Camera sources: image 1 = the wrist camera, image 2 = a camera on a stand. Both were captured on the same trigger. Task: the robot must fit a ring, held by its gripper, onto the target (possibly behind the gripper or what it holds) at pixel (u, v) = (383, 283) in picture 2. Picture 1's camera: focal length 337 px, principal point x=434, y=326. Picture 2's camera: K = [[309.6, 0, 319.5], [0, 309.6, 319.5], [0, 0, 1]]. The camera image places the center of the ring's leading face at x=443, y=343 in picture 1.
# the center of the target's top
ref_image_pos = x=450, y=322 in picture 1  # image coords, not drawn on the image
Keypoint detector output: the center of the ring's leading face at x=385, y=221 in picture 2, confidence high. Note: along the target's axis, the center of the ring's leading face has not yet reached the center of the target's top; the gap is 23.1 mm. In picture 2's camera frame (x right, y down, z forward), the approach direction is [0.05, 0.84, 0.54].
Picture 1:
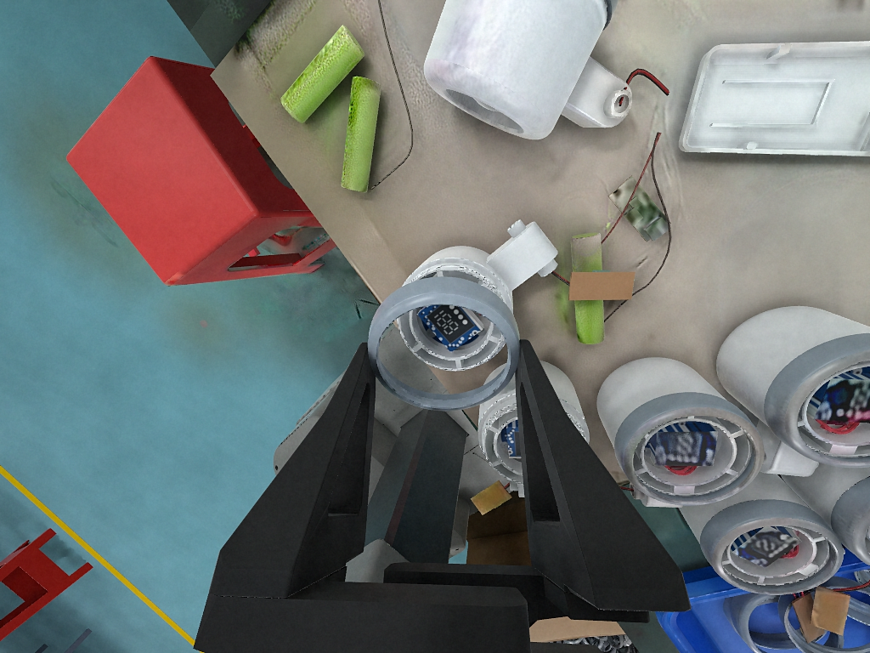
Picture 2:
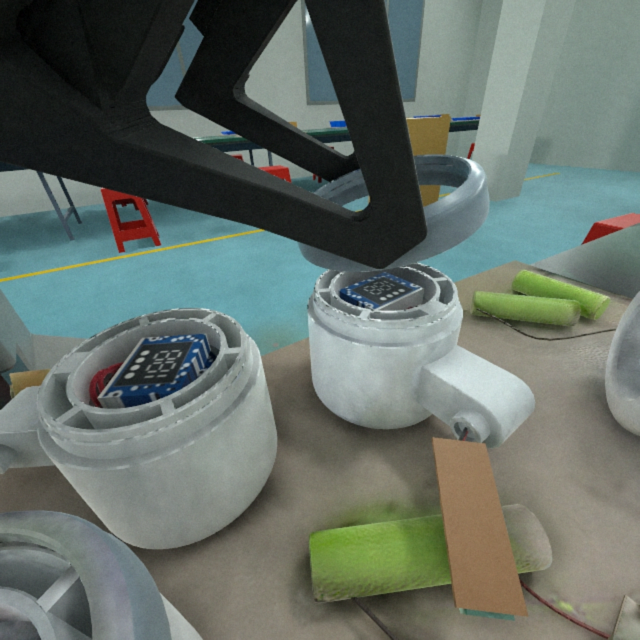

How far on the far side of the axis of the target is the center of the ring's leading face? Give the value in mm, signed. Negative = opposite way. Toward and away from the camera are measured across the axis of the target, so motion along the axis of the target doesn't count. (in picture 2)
-0.6

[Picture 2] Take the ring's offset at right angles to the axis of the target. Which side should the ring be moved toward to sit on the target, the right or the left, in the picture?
right

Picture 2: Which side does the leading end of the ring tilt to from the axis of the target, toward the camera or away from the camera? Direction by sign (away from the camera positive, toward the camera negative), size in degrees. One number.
9

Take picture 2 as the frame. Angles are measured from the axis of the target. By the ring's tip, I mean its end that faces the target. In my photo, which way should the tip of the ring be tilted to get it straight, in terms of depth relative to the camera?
Toward the camera
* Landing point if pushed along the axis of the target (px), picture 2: x=381, y=284
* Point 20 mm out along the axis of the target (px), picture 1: x=443, y=339
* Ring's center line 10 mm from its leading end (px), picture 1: x=442, y=359
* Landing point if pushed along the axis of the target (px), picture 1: x=451, y=324
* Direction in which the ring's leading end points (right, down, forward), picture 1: [0.05, -0.56, 0.83]
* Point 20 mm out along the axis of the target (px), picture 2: x=387, y=230

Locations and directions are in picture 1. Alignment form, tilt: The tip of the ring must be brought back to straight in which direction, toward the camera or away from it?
The tip must be brought back 10° away from the camera.

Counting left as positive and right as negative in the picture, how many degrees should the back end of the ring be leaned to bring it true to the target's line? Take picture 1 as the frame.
11°

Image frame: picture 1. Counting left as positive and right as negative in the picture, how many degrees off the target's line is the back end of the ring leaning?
-11°

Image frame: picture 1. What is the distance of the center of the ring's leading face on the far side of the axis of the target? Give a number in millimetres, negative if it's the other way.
0.5
